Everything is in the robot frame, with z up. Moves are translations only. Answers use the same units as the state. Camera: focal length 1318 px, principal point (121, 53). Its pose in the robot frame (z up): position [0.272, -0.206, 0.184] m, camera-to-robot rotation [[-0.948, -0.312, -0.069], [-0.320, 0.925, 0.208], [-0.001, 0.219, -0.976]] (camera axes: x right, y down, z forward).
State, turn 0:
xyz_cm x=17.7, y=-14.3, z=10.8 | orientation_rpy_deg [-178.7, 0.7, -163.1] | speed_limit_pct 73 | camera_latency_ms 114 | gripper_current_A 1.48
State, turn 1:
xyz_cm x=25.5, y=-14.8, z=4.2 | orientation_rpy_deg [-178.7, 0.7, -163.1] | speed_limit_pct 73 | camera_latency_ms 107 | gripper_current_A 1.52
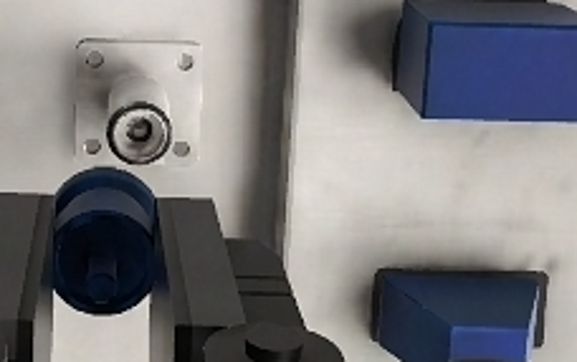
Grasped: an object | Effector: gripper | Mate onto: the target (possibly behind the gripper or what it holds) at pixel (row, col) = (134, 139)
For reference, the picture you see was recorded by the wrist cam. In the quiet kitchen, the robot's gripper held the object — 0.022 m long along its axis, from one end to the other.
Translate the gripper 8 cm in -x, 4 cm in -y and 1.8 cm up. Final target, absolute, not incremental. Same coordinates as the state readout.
x=17.5, y=-18.8, z=6.0

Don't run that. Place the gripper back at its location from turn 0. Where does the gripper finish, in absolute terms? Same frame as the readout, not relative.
x=17.7, y=-14.3, z=10.8

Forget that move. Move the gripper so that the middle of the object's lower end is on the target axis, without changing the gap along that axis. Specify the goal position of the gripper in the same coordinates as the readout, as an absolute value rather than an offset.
x=25.4, y=-16.0, z=4.2
